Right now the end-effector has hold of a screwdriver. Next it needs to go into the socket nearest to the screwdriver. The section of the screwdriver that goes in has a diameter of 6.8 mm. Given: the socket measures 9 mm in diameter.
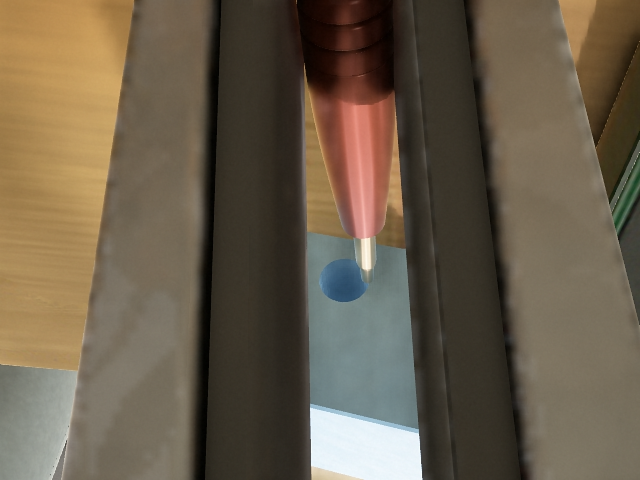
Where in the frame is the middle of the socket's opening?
[344, 279]
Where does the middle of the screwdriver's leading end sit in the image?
[368, 283]
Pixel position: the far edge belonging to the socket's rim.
[343, 258]
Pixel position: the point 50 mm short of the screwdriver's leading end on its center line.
[350, 60]
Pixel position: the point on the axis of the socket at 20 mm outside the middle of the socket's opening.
[338, 215]
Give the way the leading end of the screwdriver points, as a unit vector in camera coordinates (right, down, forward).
[0.10, 0.54, 0.83]
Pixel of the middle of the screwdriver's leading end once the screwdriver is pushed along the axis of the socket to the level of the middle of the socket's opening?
[368, 288]
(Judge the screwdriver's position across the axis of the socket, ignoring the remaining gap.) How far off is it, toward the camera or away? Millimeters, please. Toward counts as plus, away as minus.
+1.9 mm
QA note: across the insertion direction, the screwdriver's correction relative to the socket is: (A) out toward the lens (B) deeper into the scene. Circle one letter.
B
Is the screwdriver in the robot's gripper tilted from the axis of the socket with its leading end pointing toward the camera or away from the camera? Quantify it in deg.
0°
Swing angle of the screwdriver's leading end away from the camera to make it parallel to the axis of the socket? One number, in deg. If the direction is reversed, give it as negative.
0
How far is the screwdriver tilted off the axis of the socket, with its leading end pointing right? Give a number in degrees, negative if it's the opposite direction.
1
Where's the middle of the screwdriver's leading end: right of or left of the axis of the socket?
Right
